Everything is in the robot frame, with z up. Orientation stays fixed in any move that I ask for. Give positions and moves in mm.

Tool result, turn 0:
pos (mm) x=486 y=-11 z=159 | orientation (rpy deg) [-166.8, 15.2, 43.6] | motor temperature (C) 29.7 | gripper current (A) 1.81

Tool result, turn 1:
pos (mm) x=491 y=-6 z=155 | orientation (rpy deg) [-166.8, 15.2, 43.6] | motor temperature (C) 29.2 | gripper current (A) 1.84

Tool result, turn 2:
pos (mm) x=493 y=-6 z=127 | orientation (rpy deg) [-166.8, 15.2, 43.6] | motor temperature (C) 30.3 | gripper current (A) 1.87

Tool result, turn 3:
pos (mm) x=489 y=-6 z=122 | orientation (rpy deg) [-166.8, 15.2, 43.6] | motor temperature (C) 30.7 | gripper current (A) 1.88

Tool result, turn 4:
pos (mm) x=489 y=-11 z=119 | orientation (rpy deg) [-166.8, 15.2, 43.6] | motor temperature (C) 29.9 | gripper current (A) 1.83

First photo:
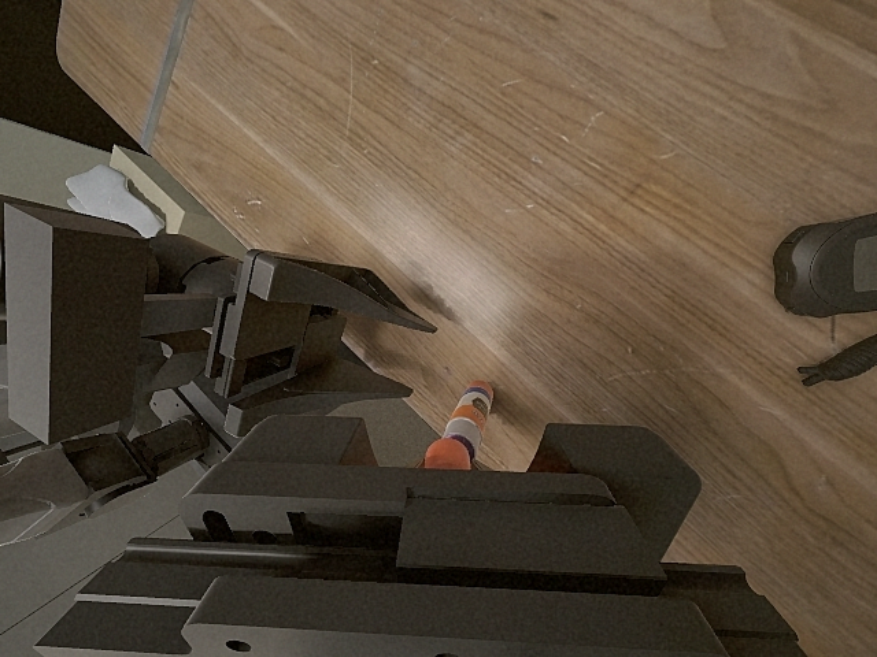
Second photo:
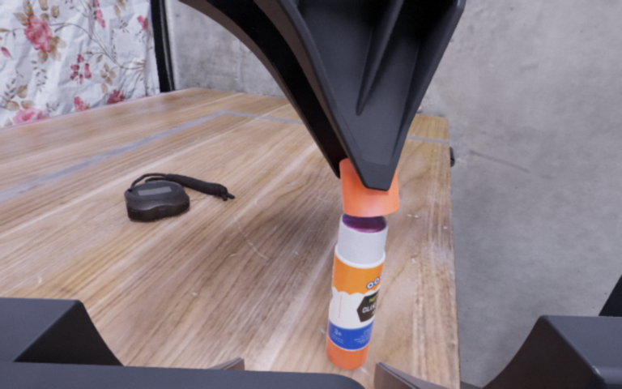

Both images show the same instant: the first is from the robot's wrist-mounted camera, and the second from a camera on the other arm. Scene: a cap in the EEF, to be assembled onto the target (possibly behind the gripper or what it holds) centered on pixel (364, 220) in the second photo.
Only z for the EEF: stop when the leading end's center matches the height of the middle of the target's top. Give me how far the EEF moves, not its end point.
x=0 y=0 z=-9
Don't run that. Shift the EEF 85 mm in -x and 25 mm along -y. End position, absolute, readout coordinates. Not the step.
x=404 y=-36 z=119
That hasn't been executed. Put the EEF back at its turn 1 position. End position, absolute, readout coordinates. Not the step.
x=491 y=-6 z=155
